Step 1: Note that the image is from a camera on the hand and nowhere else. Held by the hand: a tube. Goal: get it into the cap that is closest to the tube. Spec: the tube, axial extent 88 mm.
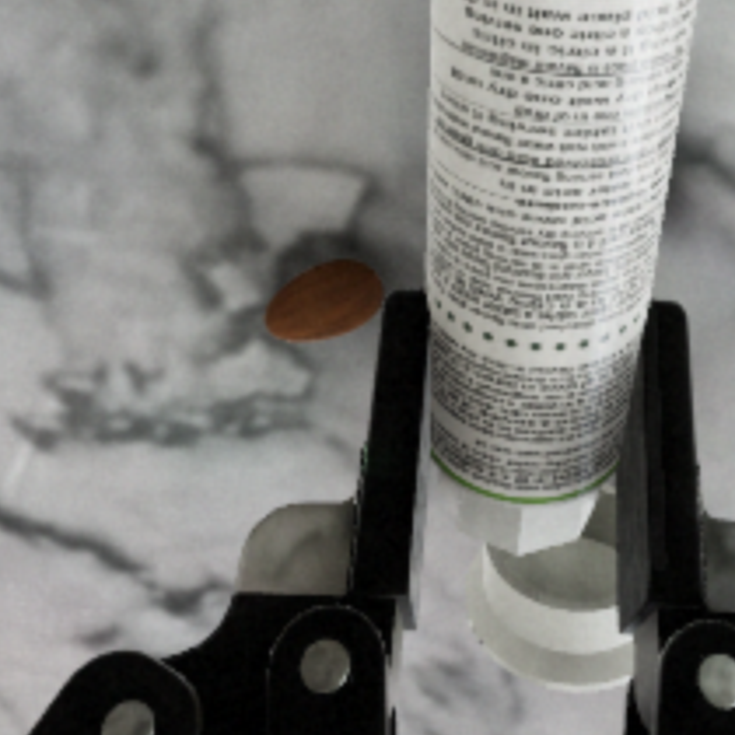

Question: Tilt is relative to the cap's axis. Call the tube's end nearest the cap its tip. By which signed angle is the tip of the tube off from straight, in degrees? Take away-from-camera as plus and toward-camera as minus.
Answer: +6°
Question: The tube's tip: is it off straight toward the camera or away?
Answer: Away, by 6°.
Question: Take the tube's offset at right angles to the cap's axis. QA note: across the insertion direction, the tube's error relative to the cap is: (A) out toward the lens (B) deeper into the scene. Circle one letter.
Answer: A
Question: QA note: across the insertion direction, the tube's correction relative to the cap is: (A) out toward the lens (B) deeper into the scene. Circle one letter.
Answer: B
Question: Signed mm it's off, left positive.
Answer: 8.9 mm
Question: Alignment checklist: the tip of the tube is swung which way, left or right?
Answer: left
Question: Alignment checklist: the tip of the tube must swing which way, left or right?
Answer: right
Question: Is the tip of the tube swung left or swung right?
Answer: It's swung left.
